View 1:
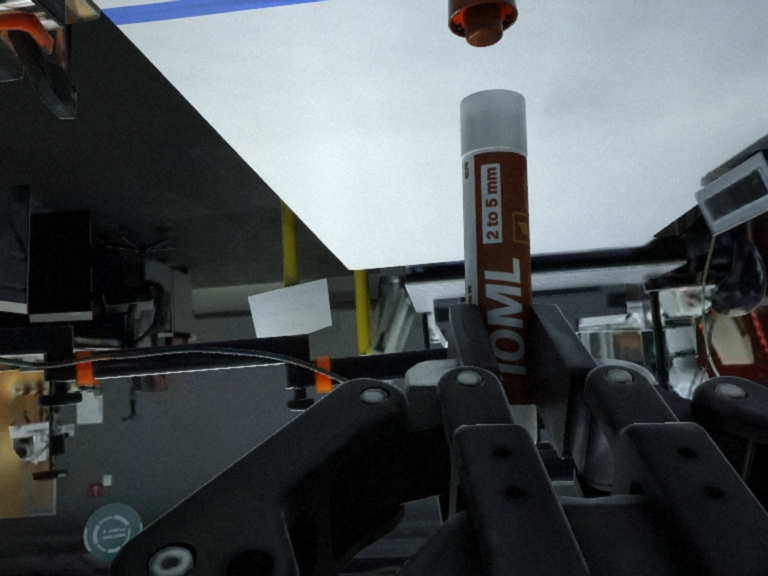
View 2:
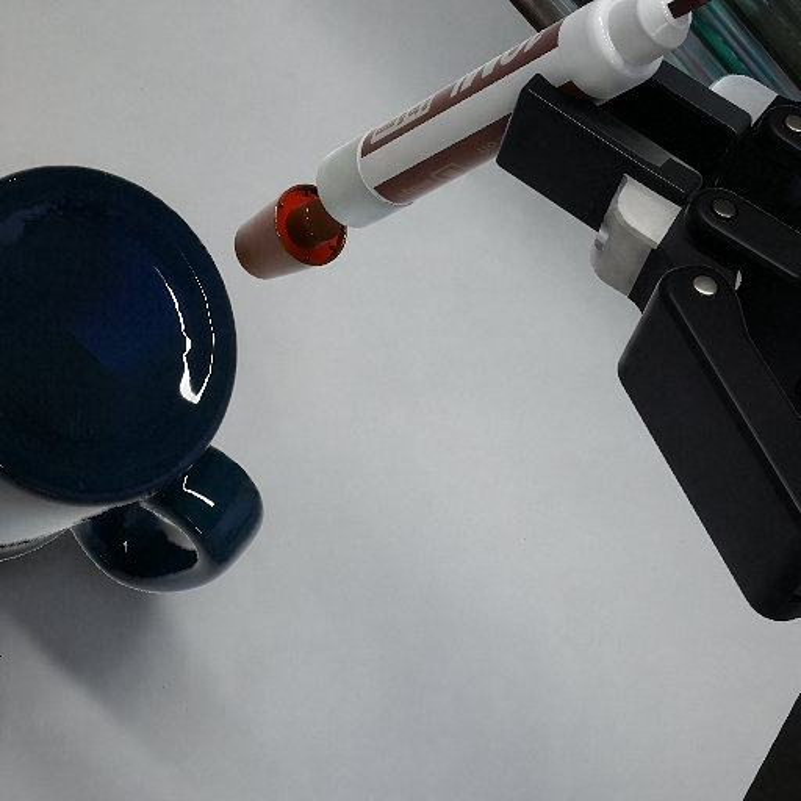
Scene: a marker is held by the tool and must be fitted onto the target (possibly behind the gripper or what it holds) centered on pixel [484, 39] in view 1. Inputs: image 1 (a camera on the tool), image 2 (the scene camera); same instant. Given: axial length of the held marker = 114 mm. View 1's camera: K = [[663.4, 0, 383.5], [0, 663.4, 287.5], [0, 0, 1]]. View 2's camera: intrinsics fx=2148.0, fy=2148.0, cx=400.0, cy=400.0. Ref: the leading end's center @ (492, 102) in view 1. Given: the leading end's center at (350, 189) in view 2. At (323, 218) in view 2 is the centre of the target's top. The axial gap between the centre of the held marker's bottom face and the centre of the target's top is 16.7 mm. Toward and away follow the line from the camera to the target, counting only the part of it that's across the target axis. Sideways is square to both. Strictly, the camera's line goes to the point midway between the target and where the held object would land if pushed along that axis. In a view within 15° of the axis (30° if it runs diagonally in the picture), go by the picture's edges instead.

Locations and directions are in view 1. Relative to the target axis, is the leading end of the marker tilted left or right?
Right
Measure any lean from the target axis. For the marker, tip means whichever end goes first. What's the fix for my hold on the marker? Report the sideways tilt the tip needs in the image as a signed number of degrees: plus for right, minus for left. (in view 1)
-4°
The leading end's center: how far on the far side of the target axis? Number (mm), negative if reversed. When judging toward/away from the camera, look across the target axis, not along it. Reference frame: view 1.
4
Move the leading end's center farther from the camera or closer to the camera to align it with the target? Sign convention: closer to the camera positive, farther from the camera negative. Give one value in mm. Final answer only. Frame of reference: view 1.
4
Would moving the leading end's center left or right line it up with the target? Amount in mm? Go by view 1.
0 mm
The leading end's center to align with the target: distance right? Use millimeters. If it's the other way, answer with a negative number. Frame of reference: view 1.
0
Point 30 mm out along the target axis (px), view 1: (495, 144)
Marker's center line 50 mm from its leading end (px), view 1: (497, 283)
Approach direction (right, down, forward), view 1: [-0.07, -0.99, 0.14]
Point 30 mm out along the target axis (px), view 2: (396, 182)
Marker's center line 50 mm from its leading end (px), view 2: (491, 111)
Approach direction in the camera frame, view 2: [-0.54, 0.18, 0.82]
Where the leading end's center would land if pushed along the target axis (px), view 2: (310, 209)
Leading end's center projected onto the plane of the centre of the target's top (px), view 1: (486, 45)
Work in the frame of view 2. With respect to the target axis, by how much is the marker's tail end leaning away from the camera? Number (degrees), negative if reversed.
3
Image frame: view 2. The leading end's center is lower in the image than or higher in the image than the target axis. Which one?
Higher
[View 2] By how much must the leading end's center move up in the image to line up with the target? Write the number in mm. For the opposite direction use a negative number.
-3
